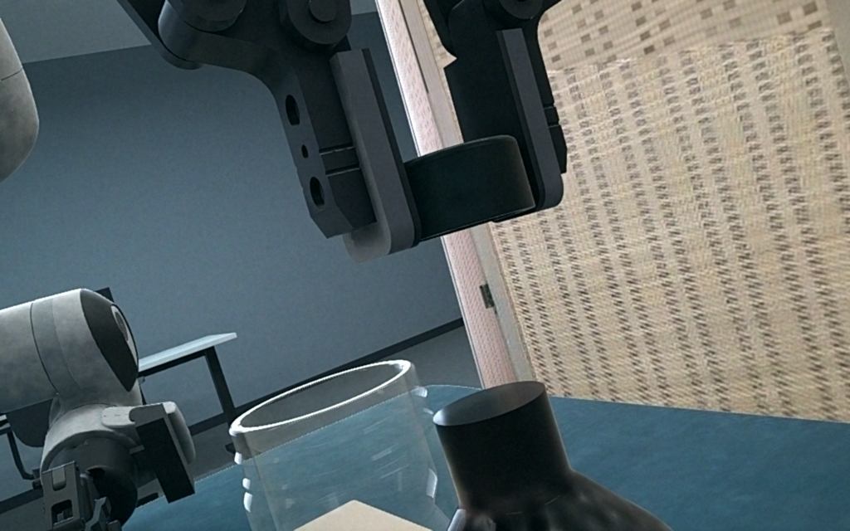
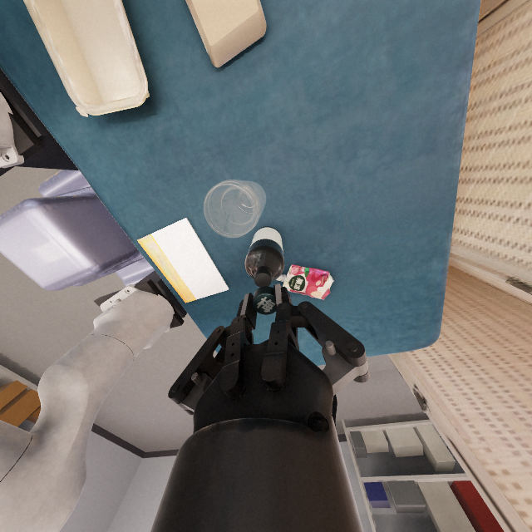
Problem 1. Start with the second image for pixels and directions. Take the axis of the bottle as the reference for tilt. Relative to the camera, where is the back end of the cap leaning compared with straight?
Toward the camera
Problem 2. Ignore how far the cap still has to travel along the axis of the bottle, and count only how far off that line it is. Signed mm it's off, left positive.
-6.3 mm
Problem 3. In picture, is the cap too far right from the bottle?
Yes
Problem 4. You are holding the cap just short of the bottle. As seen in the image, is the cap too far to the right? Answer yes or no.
Yes
